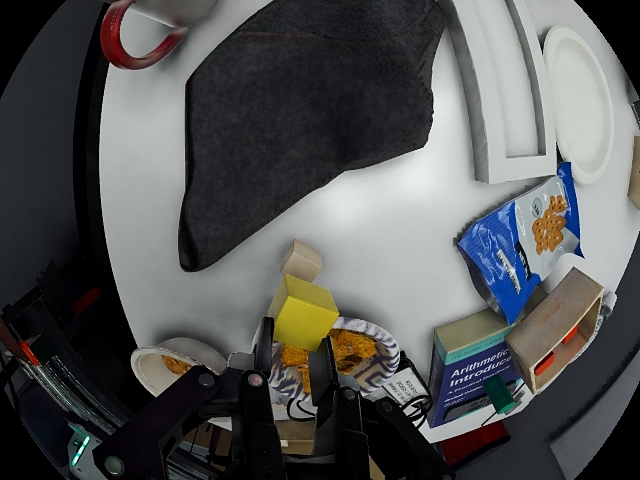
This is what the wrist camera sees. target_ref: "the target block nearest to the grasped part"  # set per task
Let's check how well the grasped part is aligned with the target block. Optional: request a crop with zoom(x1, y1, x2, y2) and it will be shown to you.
zoom(240, 220, 370, 350)
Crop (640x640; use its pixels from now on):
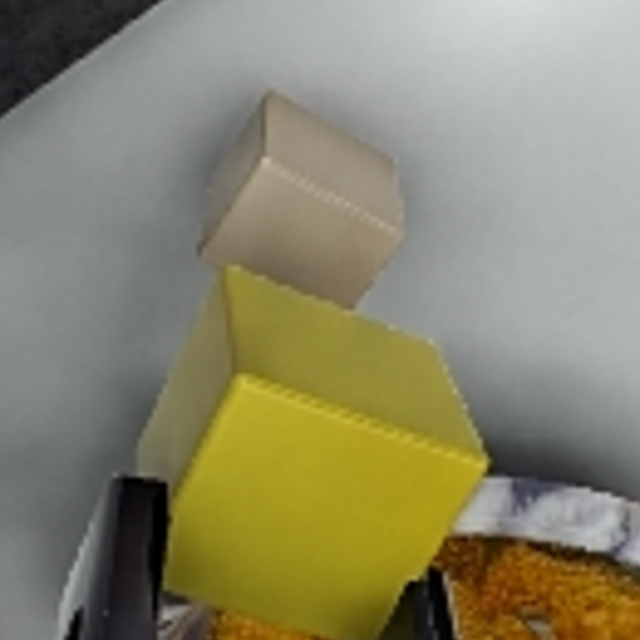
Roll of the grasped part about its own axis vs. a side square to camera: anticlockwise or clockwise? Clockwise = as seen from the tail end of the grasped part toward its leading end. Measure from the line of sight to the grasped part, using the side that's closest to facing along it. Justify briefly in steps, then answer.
Across its leading end, its midline runs from (176, 356) to (388, 433)
Square to the camera, that would run from (169, 409) to (400, 382)
So it's rolled about 30° clockwise
Answer: Clockwise
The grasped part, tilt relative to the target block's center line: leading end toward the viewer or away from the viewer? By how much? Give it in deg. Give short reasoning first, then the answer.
Leading end at (284, 397)
20 mm back along its center line: (296, 483)
If it were straight, that would be at (275, 500)
The difference has a component of 16.8 px toward the viewer
At about 6.53 px/mm, that's 16.8 / 6.53 = 2.6 mm
Its tail end leans asin(2.6 / 20) = 7° that way, so its leading end points away from the viewer
Answer: Away, 7 deg
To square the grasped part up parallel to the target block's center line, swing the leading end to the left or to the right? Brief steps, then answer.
Leading end at (284, 397)
20 mm back along its center line: (296, 483)
If it were straight, that would be at (275, 500)
The difference has a component of 19.3 px to the right
At about 8.85 px/mm, that's 19.3 / 8.85 = 2.2 mm
Its tail end leans asin(2.2 / 20) = 6° that way, so its leading end points to the left
Answer: Right
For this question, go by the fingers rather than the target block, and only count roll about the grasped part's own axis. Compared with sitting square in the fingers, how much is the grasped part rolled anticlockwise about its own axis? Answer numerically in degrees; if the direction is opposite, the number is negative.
-4
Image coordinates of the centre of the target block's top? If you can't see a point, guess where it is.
(300, 249)
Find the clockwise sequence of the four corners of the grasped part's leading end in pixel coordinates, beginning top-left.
(222, 259), (438, 342), (341, 517), (135, 446)
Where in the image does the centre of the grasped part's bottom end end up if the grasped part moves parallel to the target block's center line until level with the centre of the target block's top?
(300, 237)
